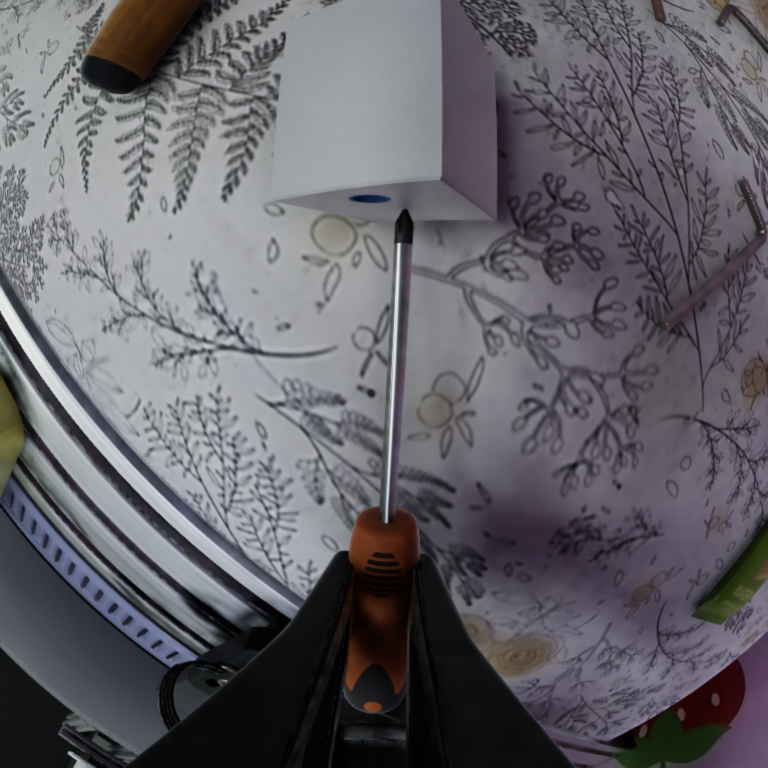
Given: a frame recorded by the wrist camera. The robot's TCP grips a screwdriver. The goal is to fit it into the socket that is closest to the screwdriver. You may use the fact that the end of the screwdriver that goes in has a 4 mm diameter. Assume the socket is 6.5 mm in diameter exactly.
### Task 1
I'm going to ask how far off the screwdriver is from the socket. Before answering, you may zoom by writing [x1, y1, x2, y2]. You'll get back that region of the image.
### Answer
[330, 180, 490, 340]
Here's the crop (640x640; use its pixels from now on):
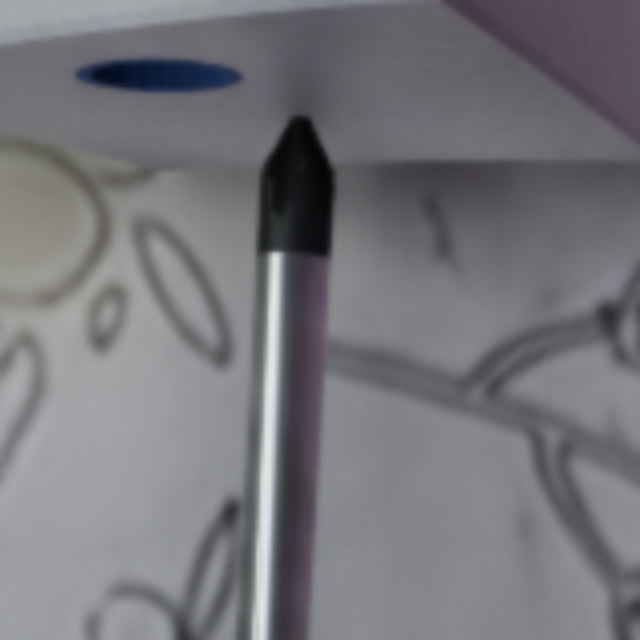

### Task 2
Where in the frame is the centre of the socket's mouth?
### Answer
[158, 76]

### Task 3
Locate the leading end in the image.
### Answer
[300, 118]

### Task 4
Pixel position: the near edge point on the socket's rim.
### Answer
[155, 61]

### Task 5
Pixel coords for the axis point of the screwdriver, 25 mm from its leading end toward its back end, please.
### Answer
[274, 580]

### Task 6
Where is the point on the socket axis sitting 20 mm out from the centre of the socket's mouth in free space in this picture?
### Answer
[147, 487]

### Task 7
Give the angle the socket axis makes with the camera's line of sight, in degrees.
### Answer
78°

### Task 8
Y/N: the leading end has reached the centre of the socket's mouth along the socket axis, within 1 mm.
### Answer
Yes

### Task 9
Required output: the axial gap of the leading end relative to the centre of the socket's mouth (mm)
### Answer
0.3 mm

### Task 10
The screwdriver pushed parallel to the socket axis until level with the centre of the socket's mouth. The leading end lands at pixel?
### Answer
[300, 113]

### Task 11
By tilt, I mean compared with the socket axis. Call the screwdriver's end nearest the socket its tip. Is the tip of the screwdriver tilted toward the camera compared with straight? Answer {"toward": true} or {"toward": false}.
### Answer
{"toward": false}

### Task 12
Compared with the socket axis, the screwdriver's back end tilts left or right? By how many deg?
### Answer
Left, 1°

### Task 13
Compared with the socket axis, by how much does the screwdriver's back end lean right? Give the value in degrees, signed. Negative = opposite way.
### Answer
-1

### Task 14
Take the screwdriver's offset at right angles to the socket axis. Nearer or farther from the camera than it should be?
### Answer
farther

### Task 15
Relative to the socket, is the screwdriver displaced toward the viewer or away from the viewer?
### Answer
Away from the viewer
